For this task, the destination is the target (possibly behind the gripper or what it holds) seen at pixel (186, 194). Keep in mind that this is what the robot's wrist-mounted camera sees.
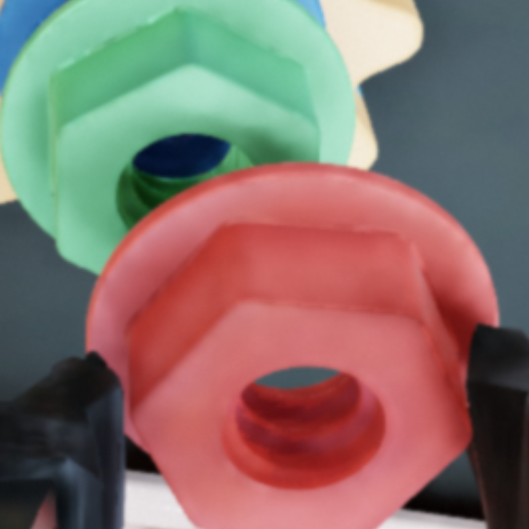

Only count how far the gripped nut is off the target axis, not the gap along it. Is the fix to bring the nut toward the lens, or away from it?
Toward the lens, 3 mm.
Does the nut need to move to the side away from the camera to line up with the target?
No
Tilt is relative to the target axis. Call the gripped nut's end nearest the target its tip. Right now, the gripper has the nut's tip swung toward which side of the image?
Right
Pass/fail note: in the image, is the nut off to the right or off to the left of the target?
Off to the right
